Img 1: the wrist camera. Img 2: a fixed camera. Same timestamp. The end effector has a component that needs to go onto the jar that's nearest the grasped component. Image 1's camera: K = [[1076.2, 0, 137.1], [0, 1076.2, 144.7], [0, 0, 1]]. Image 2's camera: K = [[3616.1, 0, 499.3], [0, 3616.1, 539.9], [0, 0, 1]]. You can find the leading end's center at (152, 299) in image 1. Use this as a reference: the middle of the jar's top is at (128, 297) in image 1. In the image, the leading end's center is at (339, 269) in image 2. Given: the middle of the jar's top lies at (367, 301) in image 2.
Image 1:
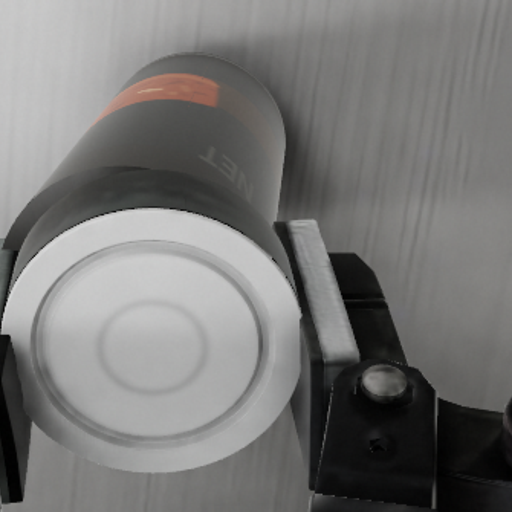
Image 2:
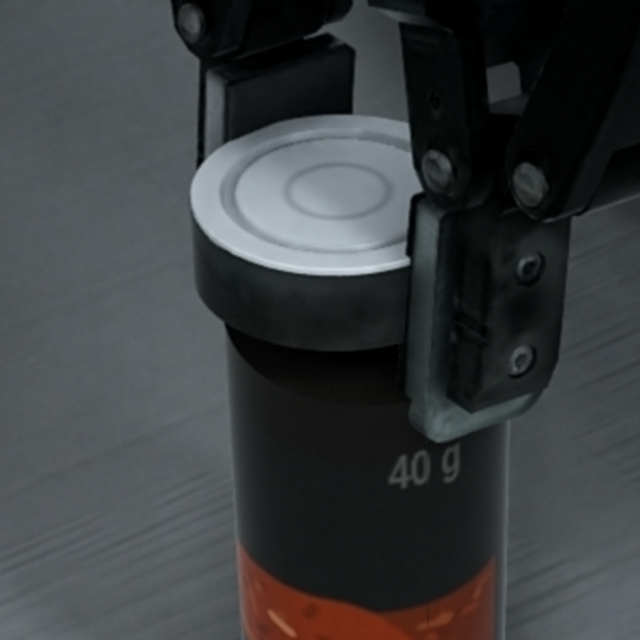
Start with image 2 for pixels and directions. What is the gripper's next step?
Tilt the component's back end 10.2 deg towards the camera, pivoting on its leading end. Shift the component 4 mm right and 3 mm towards the camera. Then push it straight on.
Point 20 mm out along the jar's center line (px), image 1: (102, 359)
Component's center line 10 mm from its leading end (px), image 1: (152, 337)
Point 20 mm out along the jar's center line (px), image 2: (364, 193)
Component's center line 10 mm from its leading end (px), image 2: (338, 207)
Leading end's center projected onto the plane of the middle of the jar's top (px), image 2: (340, 289)
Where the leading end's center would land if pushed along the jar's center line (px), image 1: (156, 289)
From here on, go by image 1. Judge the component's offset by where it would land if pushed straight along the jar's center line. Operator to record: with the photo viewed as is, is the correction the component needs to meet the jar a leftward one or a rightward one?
Leftward
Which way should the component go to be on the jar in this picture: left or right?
left
